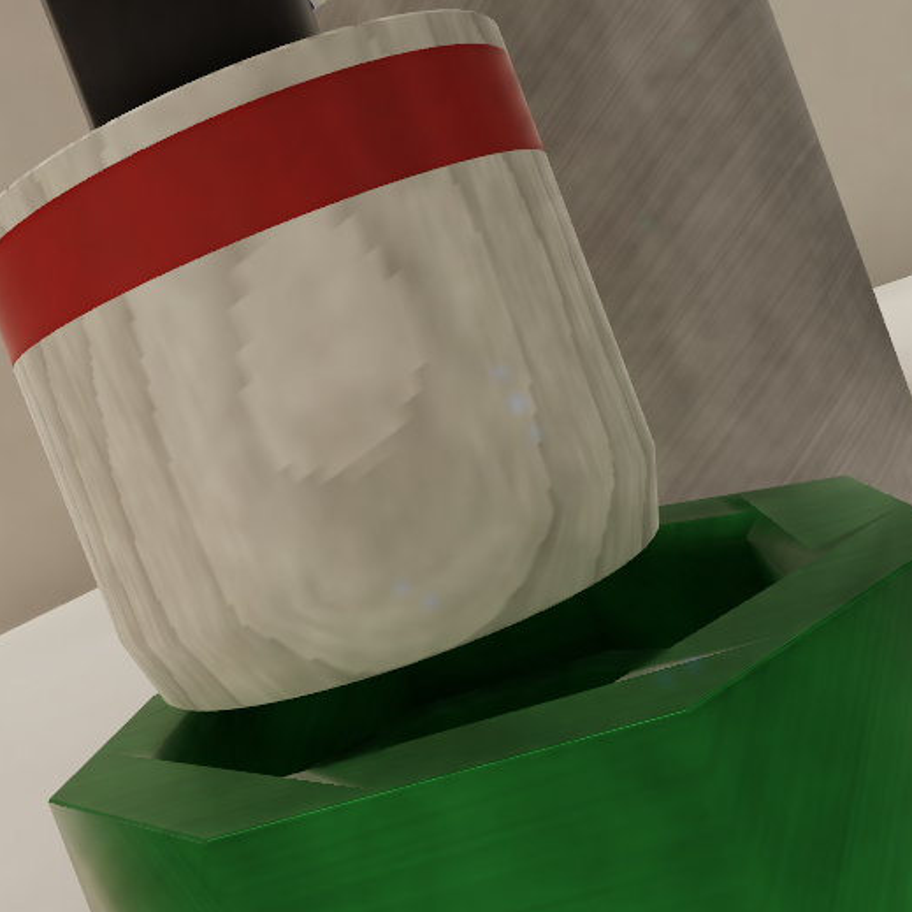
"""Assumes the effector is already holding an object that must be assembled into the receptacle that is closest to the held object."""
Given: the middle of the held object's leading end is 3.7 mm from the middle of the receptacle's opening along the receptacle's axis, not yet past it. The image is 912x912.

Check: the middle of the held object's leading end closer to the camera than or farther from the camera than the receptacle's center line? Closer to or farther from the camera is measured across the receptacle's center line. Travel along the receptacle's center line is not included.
Farther
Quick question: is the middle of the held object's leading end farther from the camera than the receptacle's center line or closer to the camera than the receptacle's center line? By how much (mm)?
Farther, 2.0 mm
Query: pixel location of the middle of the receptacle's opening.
[460, 631]
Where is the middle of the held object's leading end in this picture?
[401, 606]
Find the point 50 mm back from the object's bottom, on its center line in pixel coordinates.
[213, 113]
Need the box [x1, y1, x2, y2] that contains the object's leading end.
[161, 513, 662, 714]
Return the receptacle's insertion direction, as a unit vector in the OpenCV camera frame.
[0.36, 0.93, 0.03]
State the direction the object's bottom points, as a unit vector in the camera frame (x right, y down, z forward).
[0.36, 0.93, 0.03]
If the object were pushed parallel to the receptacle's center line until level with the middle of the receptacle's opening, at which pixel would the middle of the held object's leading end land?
[415, 642]
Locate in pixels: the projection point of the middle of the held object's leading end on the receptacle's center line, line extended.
[446, 594]
